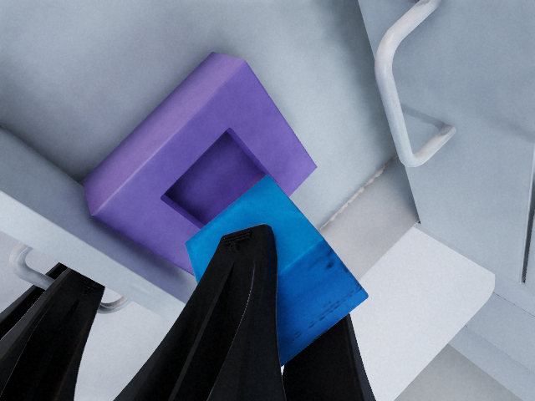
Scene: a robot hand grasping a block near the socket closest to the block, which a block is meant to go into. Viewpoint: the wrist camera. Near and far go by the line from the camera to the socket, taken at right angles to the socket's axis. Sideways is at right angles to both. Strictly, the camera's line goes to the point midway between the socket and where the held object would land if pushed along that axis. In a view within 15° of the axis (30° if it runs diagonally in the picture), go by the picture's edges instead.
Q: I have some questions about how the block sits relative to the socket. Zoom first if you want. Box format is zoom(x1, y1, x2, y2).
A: zoom(130, 100, 410, 380)
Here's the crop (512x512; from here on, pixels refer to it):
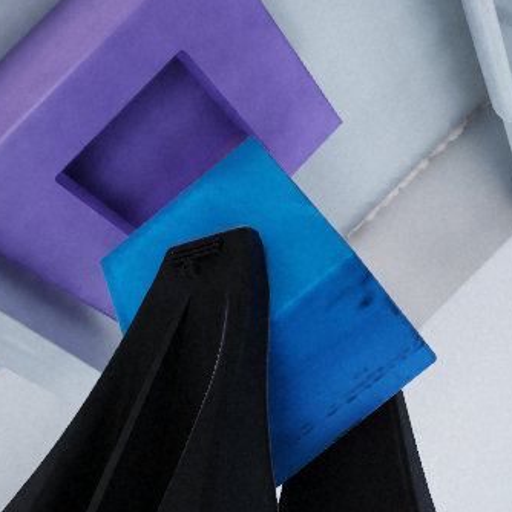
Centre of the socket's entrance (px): [173, 164]
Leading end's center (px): [227, 248]
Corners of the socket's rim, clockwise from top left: [182, 47], [271, 152], [165, 263], [52, 179]
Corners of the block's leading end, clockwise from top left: [96, 259], [251, 132], [336, 238], [207, 342]
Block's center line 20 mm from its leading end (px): [256, 297]
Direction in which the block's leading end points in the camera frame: [-0.38, -0.51, 0.77]
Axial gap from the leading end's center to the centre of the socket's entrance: 37 mm
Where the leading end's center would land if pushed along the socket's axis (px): [169, 187]
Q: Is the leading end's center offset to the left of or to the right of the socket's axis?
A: Left
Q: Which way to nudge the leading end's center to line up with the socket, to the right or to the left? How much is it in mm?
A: Right, 6 mm
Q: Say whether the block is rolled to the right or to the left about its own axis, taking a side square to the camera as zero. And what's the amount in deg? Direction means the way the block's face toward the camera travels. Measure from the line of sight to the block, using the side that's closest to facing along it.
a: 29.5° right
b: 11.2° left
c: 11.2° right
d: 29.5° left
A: b
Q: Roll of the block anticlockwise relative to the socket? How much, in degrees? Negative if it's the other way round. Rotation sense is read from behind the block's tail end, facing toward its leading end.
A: -1.7
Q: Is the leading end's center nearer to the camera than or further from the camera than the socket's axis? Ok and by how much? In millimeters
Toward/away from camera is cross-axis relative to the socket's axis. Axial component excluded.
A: Further, 5 mm
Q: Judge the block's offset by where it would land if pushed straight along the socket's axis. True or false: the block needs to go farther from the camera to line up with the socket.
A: False
